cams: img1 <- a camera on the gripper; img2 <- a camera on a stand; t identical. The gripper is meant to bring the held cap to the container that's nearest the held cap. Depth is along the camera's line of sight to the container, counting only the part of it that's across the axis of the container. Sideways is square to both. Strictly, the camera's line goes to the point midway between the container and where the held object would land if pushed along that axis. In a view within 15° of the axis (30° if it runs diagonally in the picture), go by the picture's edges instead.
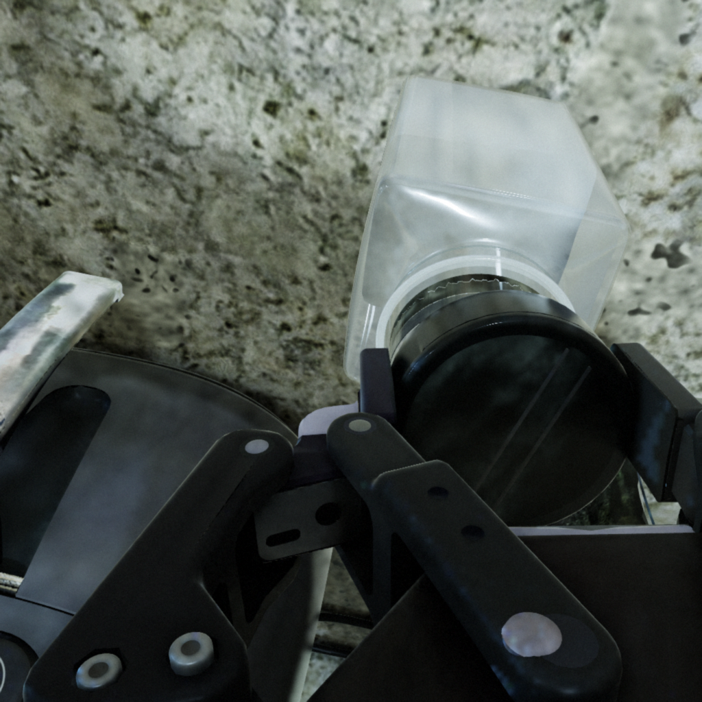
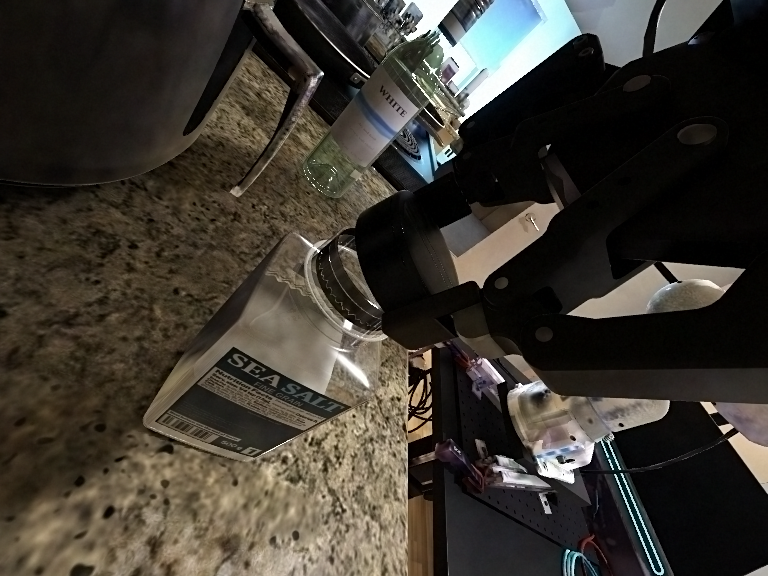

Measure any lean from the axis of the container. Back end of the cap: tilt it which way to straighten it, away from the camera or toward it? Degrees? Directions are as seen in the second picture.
Toward the camera, 2°
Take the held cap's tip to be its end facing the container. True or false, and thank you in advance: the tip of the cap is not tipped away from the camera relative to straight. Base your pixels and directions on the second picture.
True
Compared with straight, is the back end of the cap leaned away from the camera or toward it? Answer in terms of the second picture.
Away from the camera
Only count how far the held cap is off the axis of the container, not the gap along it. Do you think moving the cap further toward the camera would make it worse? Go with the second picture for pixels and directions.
Yes
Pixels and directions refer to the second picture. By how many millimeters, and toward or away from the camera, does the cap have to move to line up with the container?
2 mm away from the camera.
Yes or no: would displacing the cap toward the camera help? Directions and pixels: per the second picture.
No
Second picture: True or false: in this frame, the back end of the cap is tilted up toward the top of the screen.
False
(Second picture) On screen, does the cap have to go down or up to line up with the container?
Up
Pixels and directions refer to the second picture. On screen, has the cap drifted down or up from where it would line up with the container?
Down
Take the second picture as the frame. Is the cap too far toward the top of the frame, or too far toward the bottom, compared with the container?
Too far toward the bottom
